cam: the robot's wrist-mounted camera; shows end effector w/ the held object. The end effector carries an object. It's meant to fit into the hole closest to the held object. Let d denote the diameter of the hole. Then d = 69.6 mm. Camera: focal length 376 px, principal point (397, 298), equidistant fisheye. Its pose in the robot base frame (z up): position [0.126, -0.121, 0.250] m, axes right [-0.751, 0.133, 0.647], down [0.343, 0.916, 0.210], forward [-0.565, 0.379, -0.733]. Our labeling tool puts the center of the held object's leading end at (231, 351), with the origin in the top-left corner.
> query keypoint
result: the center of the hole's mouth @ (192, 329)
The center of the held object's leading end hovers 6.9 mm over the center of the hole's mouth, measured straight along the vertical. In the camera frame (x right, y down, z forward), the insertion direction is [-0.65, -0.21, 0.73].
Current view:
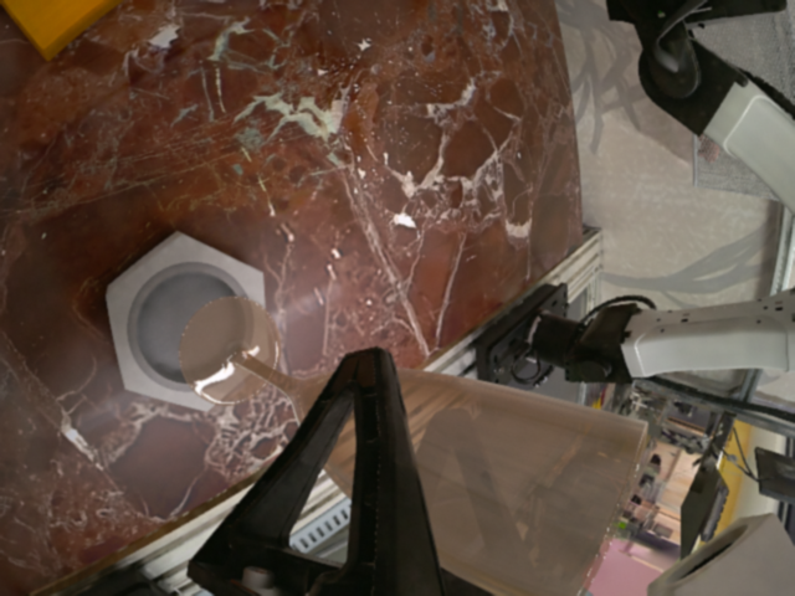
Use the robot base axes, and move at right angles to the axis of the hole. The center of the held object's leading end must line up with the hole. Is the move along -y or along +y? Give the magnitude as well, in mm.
-y, 20 mm
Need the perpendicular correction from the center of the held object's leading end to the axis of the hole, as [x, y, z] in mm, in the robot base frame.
[17.8, -20.3, 0.0]
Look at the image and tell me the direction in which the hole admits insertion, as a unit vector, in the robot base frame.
[0.00, 0.00, -1.00]
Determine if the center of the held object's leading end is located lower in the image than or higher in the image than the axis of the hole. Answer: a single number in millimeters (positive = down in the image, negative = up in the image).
17
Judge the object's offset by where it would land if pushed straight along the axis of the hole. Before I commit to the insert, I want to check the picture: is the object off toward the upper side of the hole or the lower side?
It's off toward the lower side in the picture.
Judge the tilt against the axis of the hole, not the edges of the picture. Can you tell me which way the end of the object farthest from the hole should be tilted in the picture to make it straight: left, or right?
Left
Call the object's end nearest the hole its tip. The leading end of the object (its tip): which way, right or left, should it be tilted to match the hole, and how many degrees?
Right, 6°
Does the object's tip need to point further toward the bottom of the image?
No
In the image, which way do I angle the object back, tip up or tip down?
Tip up
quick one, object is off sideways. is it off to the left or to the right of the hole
to the right
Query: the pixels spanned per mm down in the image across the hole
1.6
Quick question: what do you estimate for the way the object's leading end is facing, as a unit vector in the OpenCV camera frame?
[-0.72, -0.10, 0.69]
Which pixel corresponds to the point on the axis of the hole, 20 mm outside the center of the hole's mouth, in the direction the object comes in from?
(198, 340)
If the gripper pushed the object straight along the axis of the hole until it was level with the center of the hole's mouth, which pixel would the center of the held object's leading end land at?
(228, 348)
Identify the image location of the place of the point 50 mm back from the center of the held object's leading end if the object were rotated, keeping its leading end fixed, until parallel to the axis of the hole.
(260, 384)
